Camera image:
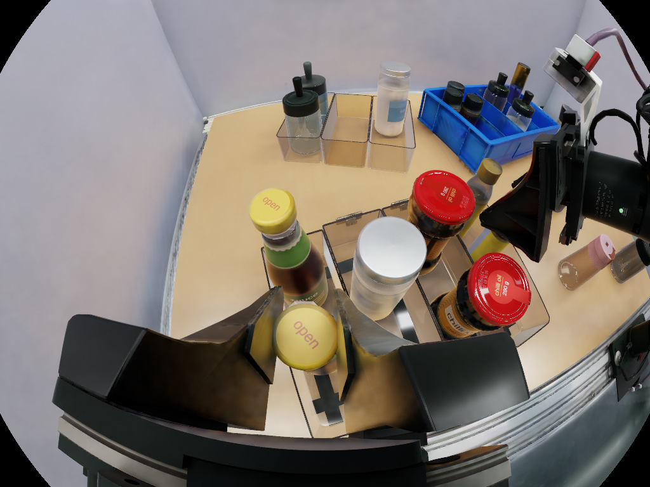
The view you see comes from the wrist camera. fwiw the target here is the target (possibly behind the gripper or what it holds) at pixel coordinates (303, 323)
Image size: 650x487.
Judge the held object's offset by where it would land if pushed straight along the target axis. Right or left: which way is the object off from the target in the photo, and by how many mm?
Right, 1.9 mm
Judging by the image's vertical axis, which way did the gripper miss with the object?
Down
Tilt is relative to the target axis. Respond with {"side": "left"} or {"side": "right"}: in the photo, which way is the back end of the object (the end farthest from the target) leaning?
{"side": "right"}
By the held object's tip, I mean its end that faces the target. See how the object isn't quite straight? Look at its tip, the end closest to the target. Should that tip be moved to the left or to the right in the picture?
Right
